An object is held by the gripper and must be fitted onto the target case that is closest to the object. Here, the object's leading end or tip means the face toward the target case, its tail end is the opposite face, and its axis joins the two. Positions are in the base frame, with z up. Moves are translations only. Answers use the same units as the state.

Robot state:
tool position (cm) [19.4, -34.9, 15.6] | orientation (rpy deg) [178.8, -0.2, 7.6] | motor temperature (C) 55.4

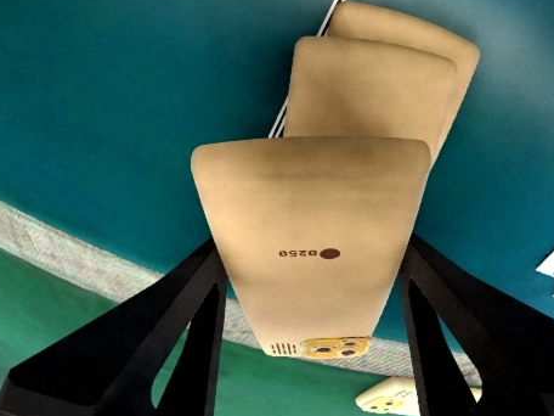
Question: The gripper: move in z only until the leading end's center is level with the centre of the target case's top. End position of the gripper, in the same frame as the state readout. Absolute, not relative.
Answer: [19.4, -34.9, 13.5]

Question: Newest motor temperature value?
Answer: 55.4 C
